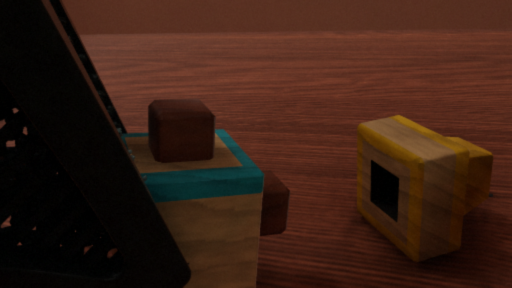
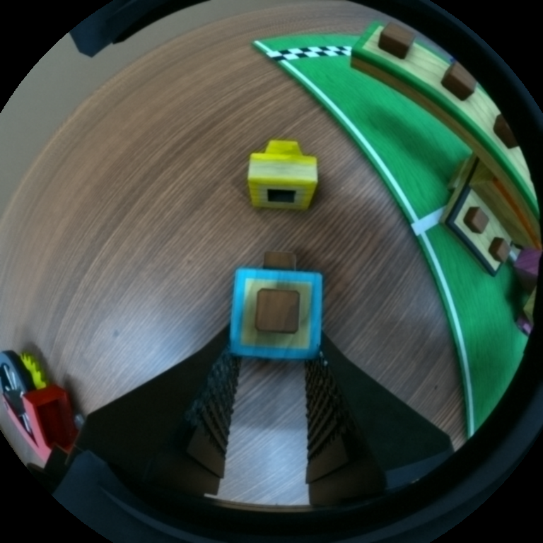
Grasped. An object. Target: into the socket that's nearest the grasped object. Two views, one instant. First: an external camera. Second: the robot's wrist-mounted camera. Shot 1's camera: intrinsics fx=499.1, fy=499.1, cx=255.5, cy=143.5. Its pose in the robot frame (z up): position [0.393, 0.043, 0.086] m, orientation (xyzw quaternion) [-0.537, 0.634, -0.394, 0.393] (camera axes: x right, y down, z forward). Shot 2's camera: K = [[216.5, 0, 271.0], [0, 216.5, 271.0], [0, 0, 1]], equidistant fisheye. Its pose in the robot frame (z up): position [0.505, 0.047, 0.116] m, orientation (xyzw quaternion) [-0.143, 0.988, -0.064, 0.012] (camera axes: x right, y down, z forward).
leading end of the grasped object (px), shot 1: [280, 200]
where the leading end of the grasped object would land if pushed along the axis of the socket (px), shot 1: [384, 175]
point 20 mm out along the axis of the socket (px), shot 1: [321, 206]
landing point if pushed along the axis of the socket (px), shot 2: [282, 191]
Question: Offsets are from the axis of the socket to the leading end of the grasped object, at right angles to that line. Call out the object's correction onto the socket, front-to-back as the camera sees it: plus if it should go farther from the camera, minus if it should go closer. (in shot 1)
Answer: +2.9 mm
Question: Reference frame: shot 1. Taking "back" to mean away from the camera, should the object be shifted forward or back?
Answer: back
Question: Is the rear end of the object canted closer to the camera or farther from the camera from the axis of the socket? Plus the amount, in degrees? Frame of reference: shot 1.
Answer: closer, 4°
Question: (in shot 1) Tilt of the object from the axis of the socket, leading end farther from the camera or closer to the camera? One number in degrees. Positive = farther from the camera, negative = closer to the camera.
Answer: 4
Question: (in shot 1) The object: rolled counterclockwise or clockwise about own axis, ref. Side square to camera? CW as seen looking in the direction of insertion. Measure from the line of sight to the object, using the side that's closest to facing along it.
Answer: clockwise
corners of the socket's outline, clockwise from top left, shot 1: [370, 159], [399, 178], [397, 223], [370, 201]
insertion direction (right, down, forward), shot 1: [0.94, -0.20, 0.29]
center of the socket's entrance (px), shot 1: [383, 190]
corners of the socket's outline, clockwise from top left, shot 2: [267, 188], [296, 190], [293, 203], [267, 201]
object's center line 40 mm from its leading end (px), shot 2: [273, 347]
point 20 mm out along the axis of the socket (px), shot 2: [279, 233]
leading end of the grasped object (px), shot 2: [279, 255]
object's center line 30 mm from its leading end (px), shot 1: [167, 212]
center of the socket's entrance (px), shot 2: [281, 196]
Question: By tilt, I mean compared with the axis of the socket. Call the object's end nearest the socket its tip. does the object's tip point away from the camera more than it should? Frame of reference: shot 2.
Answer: yes
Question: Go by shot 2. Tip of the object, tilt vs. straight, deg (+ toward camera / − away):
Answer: -9°
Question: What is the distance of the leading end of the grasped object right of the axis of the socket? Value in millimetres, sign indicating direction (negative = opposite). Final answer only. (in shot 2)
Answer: 0.4
